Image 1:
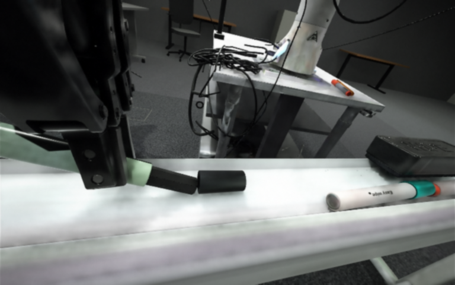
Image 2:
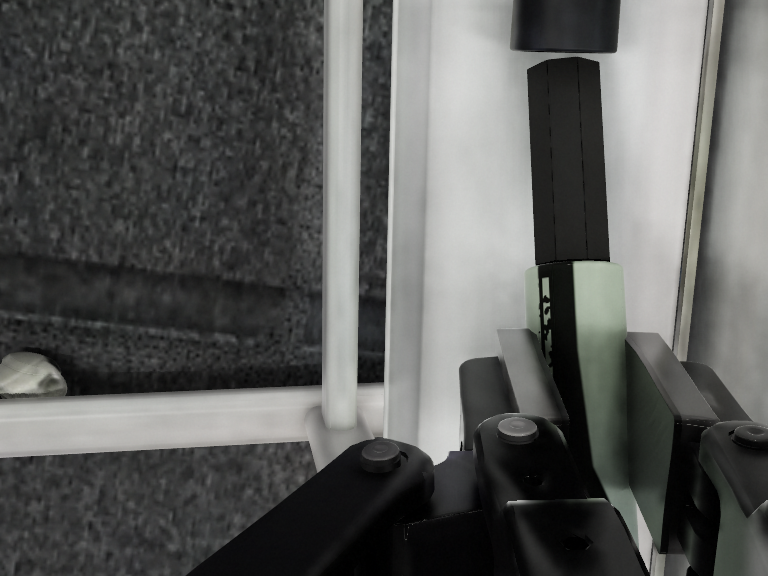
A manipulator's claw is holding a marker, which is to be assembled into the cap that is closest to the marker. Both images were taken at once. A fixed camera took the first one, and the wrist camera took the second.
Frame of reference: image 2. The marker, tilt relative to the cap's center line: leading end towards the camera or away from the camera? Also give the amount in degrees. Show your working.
If it were straight, the marker would be seen about 90° from end-on
It's seen about 70° from end-on
Its tail end leans 90 - 70 = 20° towards the camera, so its leading end points away from the camera
Answer: Away, 20 degrees
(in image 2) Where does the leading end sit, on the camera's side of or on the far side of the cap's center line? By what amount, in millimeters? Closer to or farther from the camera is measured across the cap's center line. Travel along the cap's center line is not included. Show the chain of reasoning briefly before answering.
Image 2: leading end at (563, 70), cap at (562, 52)
Image 1: leading end at (194, 186), cap at (198, 182)
Let g be the gap along the axis, d the offset away from image 2's camera, and s the offset to the right in image 2
s ≈ 0.4 mm
In image 2 it looks 3.3 mm out along the axis: 1.0 g + 0.01 d = 3.3
In image 1 it looks 3.1 mm across the axis (down is positive): 0.88 d + 0.47 s = 3.1
Solving: g = 3.3 mm, d = 3.3 mm
Answer: Far side, 3.3 mm
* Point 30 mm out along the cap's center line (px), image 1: (159, 183)
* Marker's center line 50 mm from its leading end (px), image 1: (127, 170)
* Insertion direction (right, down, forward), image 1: [0.96, 0.03, 0.28]
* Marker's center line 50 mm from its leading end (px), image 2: (576, 343)
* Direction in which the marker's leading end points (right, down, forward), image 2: [-0.02, -0.99, 0.13]
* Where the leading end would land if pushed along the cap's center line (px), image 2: (564, 52)
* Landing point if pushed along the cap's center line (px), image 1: (198, 185)
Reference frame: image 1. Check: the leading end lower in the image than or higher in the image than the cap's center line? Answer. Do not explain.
Lower
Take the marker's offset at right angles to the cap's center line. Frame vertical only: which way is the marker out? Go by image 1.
Toward the bottom
